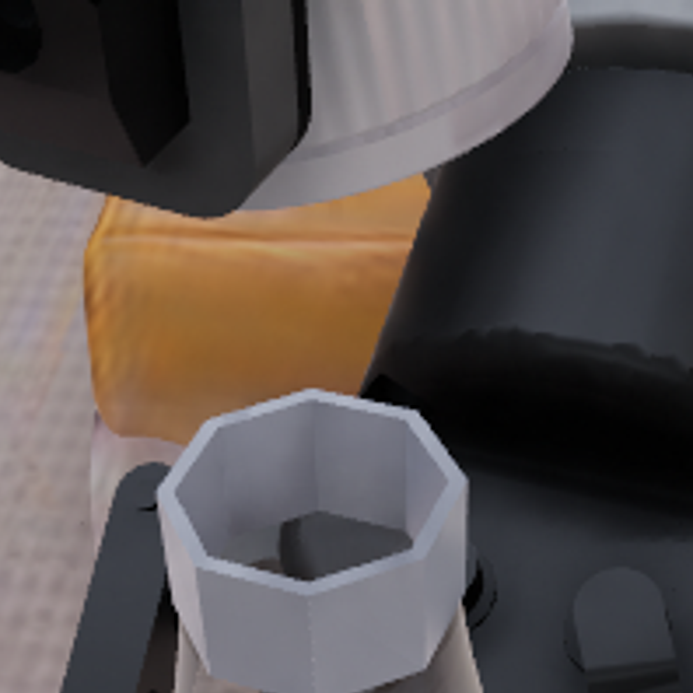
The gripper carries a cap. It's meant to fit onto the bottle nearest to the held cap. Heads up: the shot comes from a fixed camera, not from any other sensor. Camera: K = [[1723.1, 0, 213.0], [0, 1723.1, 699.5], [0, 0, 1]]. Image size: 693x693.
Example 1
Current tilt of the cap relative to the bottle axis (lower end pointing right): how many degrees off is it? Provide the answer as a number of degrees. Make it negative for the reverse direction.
11
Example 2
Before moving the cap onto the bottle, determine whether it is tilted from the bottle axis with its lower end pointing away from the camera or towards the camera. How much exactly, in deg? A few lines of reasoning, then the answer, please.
If it were straight, the cap would be seen about 61° from end-on
It's seen about 67° from end-on
Its top leans 67 - 61 = 6° away from the camera, so its lower end points towards the camera
Answer: Towards, 6°
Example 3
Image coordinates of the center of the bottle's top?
[311, 485]
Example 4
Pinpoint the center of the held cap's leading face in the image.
[340, 91]
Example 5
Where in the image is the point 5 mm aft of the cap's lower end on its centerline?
[322, 20]
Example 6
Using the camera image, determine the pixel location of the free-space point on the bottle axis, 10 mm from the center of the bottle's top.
[305, 391]
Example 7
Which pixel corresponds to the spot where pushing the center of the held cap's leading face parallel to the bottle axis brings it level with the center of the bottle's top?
[356, 498]
